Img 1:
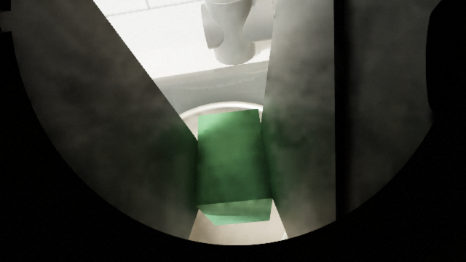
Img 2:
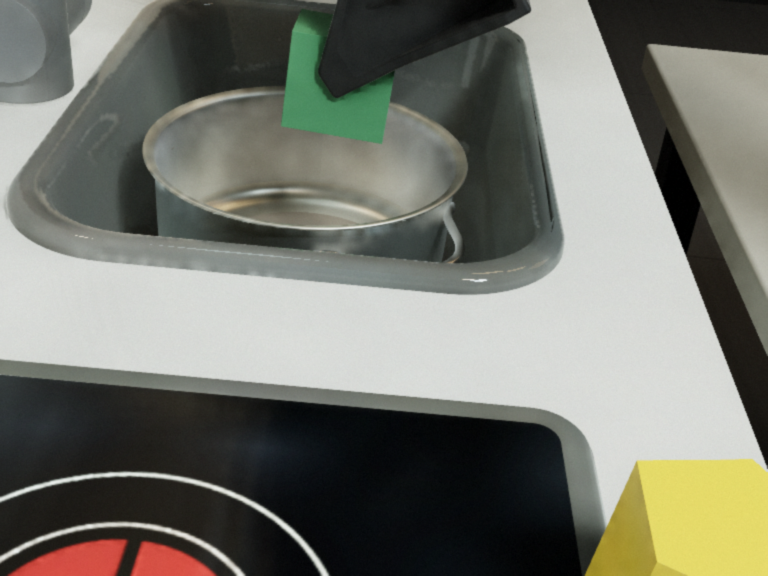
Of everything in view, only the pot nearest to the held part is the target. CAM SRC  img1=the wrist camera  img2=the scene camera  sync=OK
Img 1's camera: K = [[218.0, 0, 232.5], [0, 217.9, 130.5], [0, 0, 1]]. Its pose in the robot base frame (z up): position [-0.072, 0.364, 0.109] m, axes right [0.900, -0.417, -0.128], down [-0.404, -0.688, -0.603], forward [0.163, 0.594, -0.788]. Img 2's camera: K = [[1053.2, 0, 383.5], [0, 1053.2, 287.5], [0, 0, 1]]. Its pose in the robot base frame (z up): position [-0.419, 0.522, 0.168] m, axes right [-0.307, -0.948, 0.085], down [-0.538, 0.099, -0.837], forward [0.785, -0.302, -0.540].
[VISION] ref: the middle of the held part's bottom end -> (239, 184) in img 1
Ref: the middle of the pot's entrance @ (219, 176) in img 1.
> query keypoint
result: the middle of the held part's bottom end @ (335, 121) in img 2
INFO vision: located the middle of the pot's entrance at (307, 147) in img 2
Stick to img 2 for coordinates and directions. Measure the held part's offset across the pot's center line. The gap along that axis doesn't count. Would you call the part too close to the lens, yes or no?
No
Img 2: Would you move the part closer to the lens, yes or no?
Yes
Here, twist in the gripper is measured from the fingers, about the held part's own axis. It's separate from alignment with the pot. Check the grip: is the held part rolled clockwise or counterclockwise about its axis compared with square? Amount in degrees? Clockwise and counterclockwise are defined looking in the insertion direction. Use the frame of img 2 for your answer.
1° clockwise
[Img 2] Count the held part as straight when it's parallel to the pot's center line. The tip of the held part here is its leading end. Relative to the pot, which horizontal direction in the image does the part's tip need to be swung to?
Right
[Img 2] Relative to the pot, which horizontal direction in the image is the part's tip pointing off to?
Left
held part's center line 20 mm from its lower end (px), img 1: (235, 169)
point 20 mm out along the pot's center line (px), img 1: (212, 159)
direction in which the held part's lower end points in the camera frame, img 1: [0.11, 0.54, 0.83]
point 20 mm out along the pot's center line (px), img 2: (310, 98)
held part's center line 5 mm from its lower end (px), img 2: (336, 109)
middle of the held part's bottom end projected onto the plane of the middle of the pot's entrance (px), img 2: (334, 137)
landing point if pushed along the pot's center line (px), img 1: (240, 189)
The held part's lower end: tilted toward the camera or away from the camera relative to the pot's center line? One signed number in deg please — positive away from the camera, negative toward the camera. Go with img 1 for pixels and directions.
4
